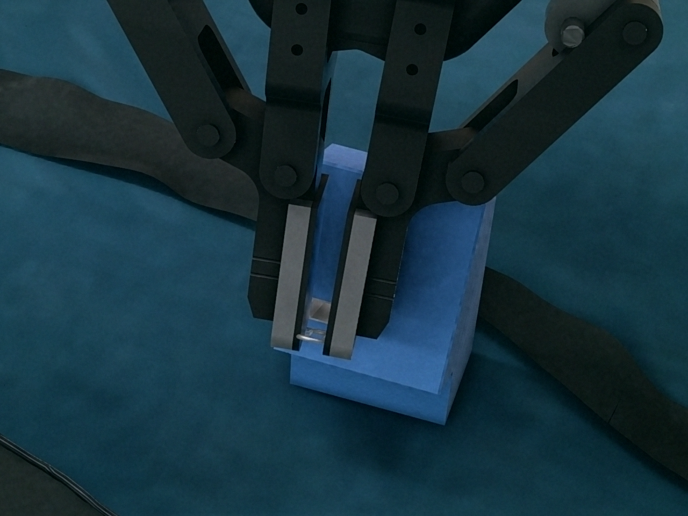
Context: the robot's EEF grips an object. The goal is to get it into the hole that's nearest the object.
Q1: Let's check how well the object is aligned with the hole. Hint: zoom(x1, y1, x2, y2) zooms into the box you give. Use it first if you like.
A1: zoom(280, 280, 390, 390)
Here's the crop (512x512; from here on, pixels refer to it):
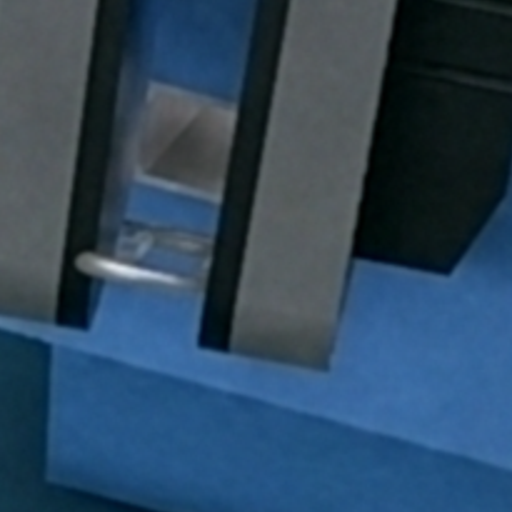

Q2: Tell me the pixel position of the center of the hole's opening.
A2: (243, 157)

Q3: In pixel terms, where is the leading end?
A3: (184, 238)

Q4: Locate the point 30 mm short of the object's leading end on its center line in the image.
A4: (144, 277)

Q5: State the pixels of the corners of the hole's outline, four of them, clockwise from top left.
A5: (147, 88), (357, 145), (338, 227), (129, 170)

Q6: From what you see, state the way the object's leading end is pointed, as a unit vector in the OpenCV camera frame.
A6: [0.05, -0.02, 1.00]

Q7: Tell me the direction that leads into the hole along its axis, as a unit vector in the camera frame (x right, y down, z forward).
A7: [0.21, -0.23, 0.95]

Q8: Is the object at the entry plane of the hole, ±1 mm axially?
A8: no

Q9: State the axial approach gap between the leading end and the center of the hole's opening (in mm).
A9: 11 mm

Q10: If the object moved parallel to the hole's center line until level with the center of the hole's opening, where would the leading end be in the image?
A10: (229, 184)

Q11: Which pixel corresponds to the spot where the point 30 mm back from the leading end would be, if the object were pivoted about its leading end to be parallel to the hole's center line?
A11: (49, 399)

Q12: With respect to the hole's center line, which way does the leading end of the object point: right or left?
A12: left

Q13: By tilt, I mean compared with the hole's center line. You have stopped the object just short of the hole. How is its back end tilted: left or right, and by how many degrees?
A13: Right, 9°

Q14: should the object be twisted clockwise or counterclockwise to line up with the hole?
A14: clockwise

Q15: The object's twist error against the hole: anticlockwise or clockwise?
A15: The twist error is anticlockwise.

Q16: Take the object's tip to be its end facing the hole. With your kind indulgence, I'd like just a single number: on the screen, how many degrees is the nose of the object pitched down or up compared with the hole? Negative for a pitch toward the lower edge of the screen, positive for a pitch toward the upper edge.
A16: -12°

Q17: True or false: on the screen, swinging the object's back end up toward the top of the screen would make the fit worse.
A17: True

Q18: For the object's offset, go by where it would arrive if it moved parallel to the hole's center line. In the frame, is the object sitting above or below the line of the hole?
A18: Below
